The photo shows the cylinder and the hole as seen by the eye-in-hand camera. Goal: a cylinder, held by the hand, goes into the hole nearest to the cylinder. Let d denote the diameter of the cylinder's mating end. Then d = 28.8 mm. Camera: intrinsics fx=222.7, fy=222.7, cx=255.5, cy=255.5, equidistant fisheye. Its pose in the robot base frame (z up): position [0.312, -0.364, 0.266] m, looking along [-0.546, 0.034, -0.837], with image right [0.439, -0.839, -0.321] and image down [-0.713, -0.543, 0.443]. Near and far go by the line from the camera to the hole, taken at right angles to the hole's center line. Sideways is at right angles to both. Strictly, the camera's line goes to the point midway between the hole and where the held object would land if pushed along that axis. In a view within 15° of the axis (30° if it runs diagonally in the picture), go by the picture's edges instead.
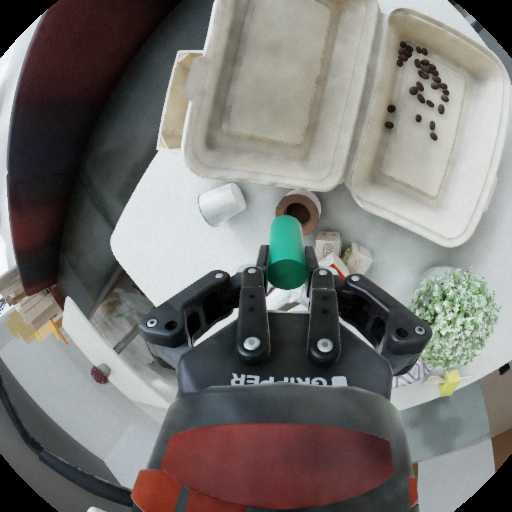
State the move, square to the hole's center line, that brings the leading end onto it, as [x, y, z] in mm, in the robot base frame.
[-0.9, -3.1, 0.0]
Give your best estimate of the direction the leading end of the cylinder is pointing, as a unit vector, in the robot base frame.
[0.04, 0.27, -0.96]
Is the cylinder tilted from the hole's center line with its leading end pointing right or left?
Left
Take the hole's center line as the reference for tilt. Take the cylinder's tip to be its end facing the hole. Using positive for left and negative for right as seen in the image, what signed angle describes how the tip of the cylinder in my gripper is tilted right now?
16°
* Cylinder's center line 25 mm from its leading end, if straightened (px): (279, 240)
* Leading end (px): (285, 229)
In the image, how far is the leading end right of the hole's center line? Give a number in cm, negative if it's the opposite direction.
-0.30
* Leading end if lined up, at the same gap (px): (288, 231)
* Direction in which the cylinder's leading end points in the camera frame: [0.10, -0.60, 0.79]
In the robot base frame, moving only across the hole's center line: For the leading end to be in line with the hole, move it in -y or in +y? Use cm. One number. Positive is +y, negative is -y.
-0.31
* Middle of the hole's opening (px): (296, 216)
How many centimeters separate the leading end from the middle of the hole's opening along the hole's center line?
Unclear at this size: roughly 3.30 to 5.90 cm. A closer look would help.
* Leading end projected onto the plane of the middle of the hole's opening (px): (294, 214)
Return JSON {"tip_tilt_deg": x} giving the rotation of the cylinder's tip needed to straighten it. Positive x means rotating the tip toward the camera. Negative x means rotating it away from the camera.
{"tip_tilt_deg": -3}
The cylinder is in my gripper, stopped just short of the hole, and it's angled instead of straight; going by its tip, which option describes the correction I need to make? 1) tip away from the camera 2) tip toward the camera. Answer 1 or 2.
1
